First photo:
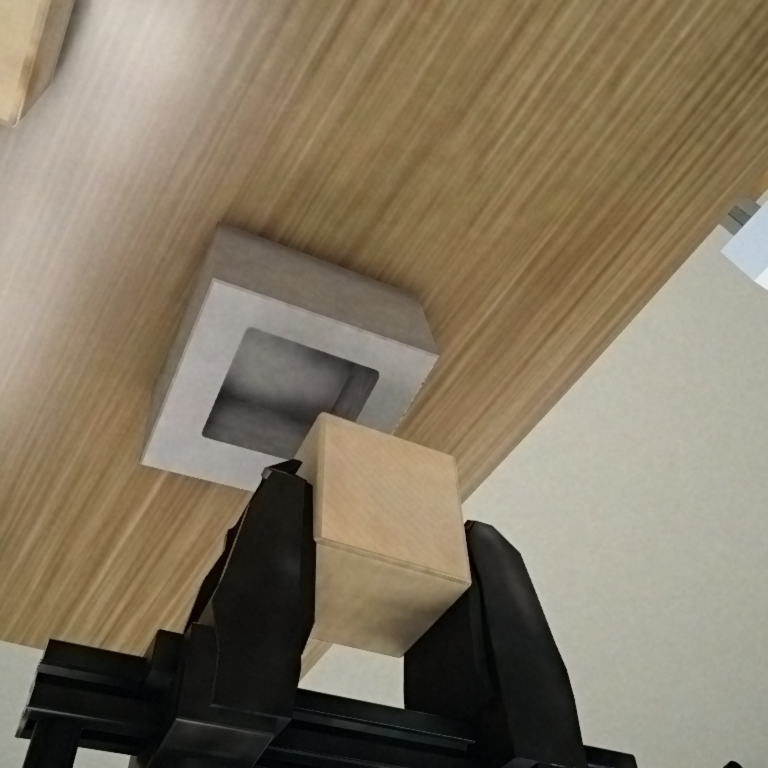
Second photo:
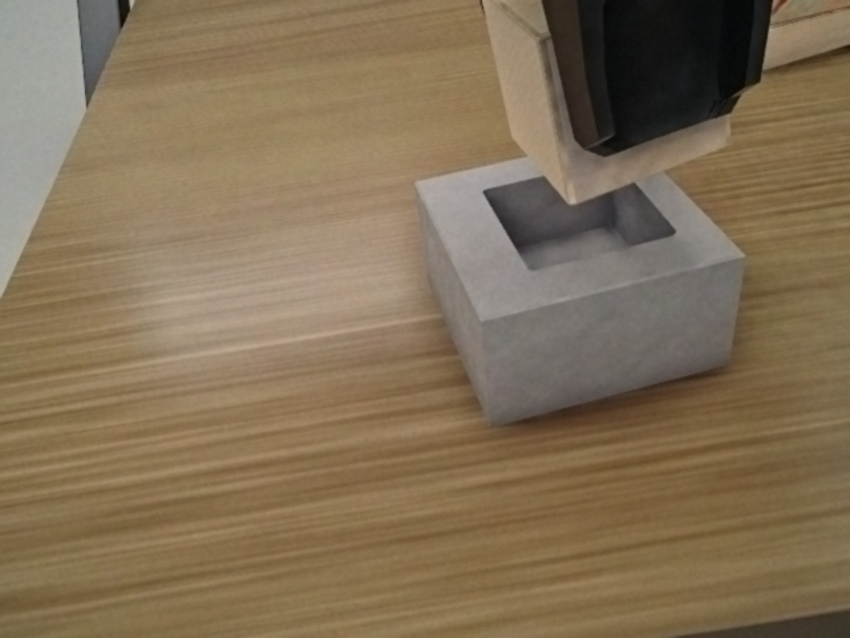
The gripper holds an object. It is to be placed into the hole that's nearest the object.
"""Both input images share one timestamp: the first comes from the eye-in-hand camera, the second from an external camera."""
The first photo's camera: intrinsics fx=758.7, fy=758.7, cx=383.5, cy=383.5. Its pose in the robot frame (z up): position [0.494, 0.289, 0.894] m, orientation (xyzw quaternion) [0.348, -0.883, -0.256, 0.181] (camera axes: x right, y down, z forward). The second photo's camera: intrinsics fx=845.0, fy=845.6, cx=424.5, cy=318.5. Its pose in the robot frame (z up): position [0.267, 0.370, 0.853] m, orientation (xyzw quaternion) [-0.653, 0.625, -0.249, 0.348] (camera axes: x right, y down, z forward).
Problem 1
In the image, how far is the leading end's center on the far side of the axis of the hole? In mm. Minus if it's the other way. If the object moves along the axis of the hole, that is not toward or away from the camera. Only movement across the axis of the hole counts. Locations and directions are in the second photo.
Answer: -12

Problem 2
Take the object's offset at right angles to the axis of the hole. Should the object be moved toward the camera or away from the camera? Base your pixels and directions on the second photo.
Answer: away from the camera

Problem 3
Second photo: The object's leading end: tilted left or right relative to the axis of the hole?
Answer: right

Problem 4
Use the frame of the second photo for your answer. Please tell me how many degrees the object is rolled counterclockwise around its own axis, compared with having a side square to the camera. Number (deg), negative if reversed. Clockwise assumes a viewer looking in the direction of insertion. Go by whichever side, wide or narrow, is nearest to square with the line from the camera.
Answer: 21
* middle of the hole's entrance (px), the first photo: (291, 403)
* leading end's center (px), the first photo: (361, 479)
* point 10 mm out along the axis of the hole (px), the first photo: (293, 431)
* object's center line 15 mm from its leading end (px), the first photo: (361, 537)
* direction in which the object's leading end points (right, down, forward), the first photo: [-0.03, -0.67, 0.75]
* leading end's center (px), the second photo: (615, 141)
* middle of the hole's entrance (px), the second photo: (575, 210)
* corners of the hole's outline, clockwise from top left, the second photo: (480, 189), (614, 159), (682, 234), (529, 271)
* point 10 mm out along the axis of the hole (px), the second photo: (575, 169)
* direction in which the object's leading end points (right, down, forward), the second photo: [0.26, 0.75, 0.60]
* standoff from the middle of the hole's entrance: 23 mm
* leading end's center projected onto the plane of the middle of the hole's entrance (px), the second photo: (611, 243)
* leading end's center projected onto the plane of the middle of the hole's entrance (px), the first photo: (349, 413)

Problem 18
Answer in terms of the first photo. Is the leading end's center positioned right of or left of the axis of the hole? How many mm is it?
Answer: 13 mm right

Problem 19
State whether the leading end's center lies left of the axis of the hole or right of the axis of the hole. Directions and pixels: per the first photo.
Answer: right

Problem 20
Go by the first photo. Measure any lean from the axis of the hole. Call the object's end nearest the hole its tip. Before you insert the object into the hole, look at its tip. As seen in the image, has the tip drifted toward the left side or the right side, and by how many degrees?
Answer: The right side, 7 degrees

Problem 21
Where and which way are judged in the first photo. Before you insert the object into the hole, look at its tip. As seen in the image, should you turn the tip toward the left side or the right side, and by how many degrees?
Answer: The left side, 7 degrees
